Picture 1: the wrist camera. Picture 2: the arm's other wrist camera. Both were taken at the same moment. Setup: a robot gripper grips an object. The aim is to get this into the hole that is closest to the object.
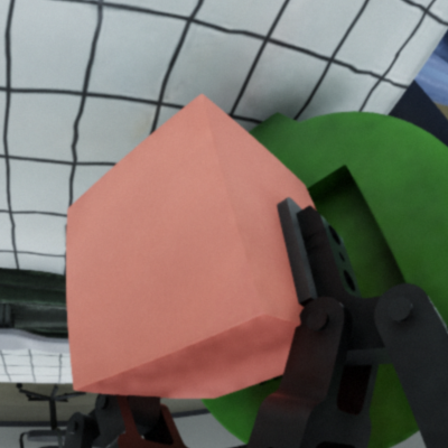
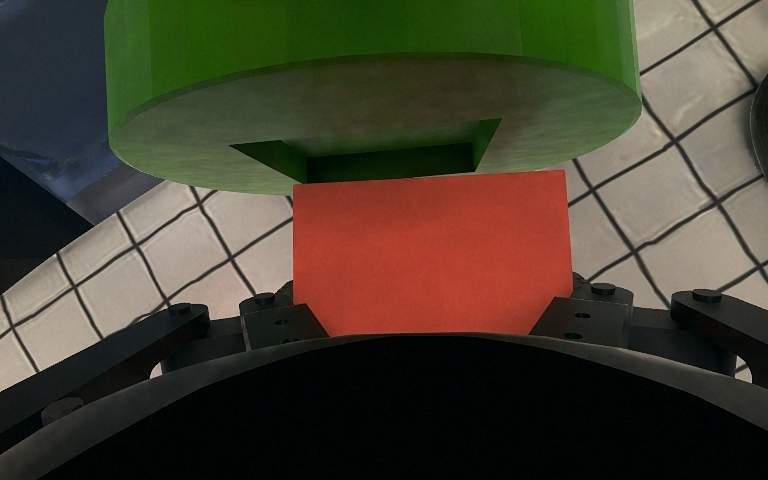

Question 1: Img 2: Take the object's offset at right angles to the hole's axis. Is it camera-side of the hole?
Yes.
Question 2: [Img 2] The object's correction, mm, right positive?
-15 mm
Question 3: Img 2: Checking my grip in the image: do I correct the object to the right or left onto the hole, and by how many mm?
Left, 15 mm
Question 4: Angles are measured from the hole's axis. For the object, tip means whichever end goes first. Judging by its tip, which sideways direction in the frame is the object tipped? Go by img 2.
Right
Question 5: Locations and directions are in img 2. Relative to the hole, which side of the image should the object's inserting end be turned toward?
Left
